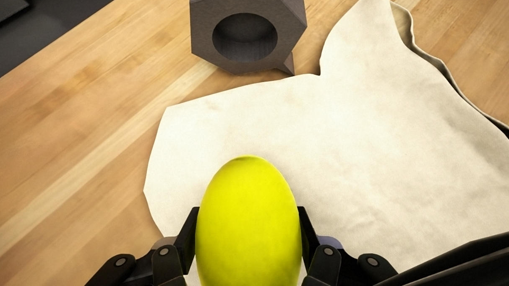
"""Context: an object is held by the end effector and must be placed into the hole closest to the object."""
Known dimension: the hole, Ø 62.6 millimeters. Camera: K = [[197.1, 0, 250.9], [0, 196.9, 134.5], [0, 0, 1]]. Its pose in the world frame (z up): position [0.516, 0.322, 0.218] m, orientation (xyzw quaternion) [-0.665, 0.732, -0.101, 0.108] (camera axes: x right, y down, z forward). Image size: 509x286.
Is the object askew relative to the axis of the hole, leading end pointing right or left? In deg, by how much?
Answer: 0°
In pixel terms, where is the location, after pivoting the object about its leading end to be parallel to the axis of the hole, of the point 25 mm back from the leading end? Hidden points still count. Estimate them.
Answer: (247, 188)
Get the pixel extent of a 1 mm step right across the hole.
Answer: 1.0
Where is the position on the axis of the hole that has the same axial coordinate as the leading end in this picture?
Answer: (247, 155)
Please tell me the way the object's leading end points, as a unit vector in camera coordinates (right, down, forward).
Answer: [-0.03, -0.93, 0.37]
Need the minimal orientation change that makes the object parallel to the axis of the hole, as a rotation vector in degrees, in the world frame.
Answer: [0, -5, 0]
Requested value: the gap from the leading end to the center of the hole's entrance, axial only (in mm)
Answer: 112.2
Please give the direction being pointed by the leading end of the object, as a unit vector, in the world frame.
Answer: [0.99, -0.06, -0.08]
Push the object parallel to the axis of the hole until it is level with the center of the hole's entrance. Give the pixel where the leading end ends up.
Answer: (245, 41)
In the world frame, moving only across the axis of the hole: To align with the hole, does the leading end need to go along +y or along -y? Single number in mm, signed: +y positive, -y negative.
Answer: 0.0
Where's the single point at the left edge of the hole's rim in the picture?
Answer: (212, 41)
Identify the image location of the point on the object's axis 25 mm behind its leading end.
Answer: (247, 188)
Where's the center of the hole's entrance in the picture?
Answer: (245, 41)
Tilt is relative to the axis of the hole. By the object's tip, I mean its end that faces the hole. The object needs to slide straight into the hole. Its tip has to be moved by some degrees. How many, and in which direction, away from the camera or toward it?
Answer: 5 degrees, toward the camera.
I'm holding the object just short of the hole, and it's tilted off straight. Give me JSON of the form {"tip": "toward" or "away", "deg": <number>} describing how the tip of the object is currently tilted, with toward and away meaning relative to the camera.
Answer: {"tip": "away", "deg": 5}
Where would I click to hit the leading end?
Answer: (247, 155)
